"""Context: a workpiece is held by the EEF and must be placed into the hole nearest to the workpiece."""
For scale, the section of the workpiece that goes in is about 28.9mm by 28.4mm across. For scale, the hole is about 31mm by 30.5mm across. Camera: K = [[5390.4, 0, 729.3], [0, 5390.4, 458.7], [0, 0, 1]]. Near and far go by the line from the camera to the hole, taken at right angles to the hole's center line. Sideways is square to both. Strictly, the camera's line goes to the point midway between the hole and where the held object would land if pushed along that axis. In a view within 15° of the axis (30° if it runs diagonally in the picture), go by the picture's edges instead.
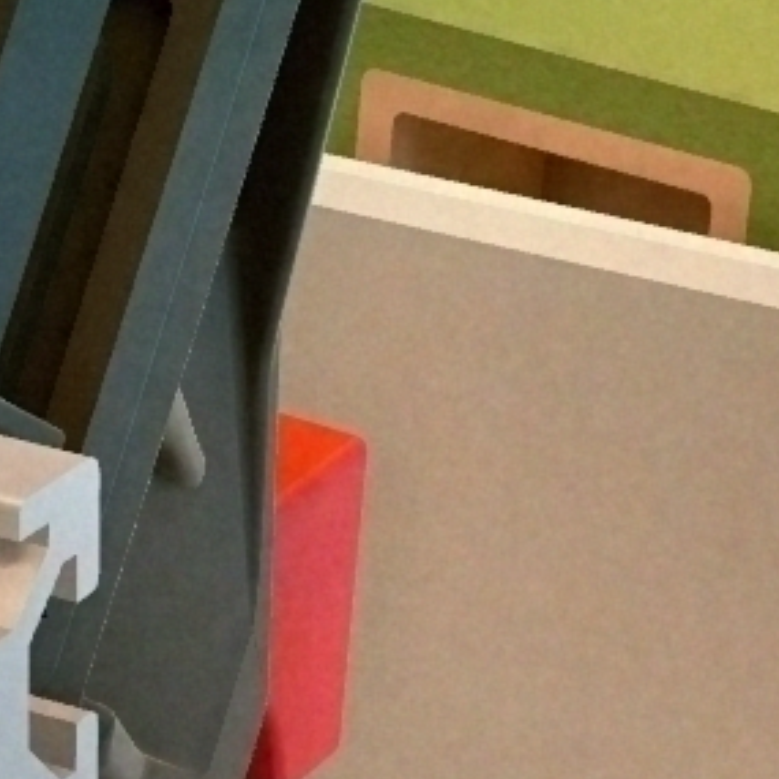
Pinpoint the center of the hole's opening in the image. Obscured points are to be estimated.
(535, 313)

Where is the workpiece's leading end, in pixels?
(199, 544)

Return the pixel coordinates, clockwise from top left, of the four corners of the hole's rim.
(393, 109), (713, 196), (676, 516), (366, 424)

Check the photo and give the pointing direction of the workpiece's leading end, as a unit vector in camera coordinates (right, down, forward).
[0.41, -0.35, 0.84]

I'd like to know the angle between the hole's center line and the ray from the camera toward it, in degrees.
33

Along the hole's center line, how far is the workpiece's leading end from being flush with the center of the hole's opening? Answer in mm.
54 mm

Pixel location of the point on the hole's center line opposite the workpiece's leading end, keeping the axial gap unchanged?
(233, 529)

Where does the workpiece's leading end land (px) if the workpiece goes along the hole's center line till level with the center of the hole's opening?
(504, 327)

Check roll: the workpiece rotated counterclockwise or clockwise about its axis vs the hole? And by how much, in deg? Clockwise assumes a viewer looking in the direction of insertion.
1 degree clockwise

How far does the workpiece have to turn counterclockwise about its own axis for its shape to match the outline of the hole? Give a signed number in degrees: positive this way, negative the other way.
1

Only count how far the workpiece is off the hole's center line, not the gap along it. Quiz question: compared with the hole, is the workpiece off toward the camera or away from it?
Away from it

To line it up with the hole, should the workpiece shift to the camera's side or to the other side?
the camera's side
